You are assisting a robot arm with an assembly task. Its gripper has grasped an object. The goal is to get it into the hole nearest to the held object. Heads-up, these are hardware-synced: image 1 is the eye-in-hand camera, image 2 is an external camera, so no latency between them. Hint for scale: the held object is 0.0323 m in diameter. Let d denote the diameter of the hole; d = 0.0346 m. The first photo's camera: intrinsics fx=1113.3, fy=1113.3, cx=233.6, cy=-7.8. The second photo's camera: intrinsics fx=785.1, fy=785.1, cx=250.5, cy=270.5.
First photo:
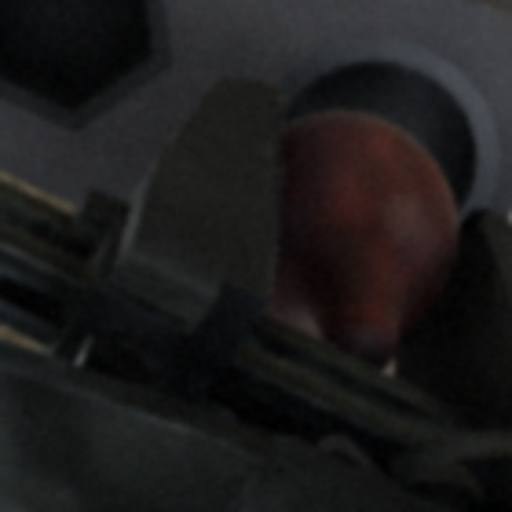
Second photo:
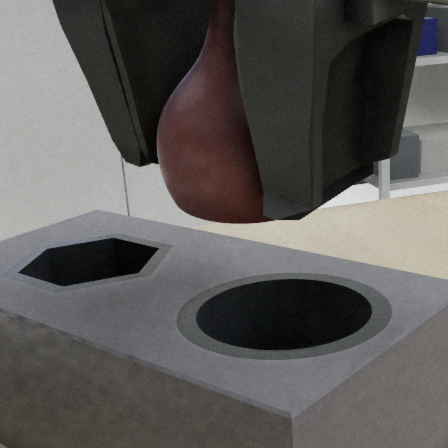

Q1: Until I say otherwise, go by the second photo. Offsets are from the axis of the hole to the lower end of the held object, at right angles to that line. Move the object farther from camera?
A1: No
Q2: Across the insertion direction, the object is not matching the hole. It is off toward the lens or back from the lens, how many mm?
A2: Back from the lens, 3 mm.
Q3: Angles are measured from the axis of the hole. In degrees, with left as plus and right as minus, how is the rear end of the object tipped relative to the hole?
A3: -2°
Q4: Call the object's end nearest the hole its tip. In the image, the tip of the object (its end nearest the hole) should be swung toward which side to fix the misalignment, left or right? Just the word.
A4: right
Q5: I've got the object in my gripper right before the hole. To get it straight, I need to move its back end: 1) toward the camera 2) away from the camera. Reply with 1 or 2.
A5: 2
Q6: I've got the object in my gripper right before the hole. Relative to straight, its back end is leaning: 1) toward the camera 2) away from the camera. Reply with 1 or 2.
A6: 1
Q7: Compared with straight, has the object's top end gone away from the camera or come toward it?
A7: Toward
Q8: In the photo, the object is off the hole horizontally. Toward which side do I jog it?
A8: The right side
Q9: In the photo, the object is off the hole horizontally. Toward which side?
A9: The left side
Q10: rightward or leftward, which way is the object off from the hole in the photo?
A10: leftward
